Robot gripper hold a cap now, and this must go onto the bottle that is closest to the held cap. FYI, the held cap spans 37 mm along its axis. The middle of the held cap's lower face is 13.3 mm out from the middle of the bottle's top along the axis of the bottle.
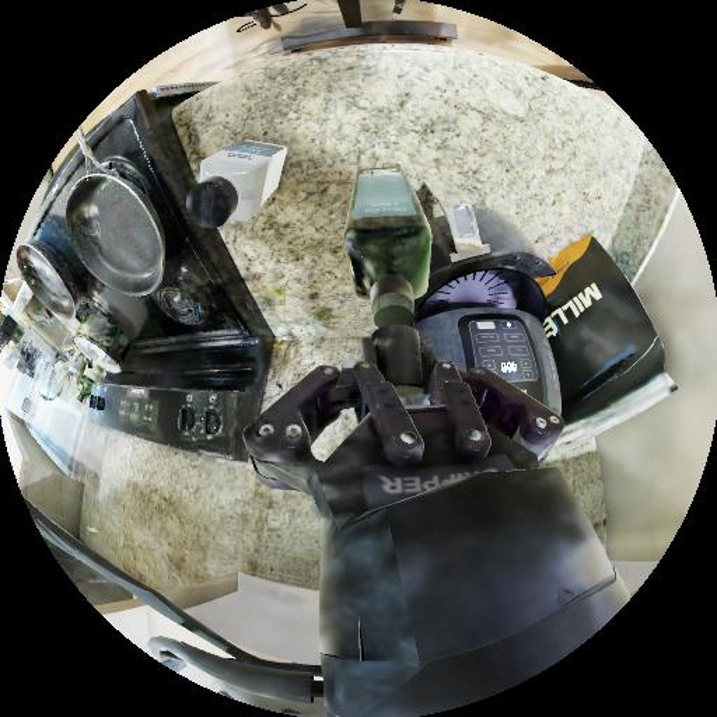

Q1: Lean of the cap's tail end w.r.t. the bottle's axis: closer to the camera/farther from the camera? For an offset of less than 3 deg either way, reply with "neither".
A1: Farther
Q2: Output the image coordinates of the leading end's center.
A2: [395, 336]
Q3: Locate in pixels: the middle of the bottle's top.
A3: [393, 319]
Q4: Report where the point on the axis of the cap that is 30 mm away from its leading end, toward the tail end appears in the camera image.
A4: [397, 380]
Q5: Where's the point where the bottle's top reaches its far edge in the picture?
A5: [394, 332]
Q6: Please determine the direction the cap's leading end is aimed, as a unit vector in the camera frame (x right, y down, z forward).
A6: [0.00, -0.92, 0.38]
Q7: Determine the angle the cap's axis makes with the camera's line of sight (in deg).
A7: 63 deg
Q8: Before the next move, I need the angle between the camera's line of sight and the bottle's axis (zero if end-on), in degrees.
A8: 48 deg
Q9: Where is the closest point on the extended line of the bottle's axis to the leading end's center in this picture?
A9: [394, 334]
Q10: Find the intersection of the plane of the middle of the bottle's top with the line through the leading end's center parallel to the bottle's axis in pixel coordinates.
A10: [394, 321]
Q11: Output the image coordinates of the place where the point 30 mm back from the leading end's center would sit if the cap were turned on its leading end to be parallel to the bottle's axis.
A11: [397, 377]
